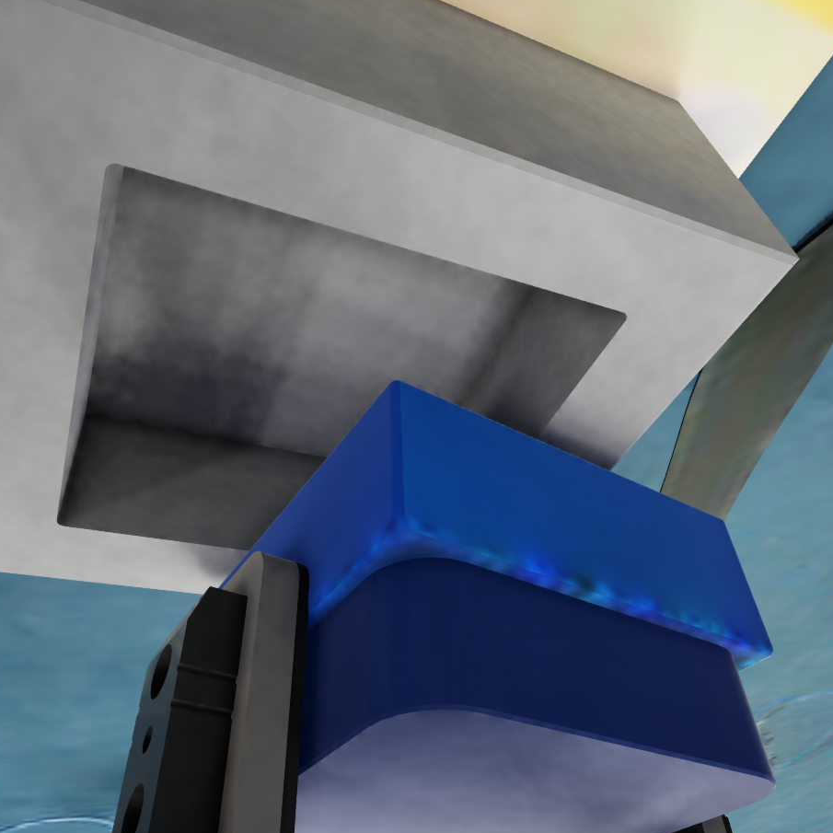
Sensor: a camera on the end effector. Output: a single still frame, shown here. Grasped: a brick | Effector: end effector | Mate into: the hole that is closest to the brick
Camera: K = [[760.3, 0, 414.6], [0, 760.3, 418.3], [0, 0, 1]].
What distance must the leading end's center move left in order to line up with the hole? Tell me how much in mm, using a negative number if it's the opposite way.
19

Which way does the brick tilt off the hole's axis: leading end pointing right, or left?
Right

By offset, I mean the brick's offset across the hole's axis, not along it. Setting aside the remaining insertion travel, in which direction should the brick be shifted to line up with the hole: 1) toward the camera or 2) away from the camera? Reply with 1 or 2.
1

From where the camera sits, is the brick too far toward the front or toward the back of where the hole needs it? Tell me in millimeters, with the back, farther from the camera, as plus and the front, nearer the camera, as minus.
+30 mm

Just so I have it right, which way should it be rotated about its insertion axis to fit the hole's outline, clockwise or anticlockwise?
Anticlockwise

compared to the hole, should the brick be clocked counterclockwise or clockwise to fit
counterclockwise

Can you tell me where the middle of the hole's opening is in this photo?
x=317, y=429

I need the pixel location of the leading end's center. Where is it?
x=455, y=559

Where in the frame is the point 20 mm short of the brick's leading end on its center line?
x=465, y=671

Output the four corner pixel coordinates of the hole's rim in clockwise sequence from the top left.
x=106, y=160, x=630, y=314, x=432, y=575, x=55, y=525

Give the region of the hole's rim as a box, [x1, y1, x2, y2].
[55, 160, 630, 575]

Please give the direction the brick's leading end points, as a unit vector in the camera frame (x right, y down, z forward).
[-0.04, -0.73, 0.68]

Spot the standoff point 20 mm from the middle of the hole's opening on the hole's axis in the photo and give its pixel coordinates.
x=320, y=544

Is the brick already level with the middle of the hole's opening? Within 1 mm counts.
No

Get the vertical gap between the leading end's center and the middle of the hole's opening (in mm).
6

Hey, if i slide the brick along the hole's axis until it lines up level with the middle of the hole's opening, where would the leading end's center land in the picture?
x=450, y=531
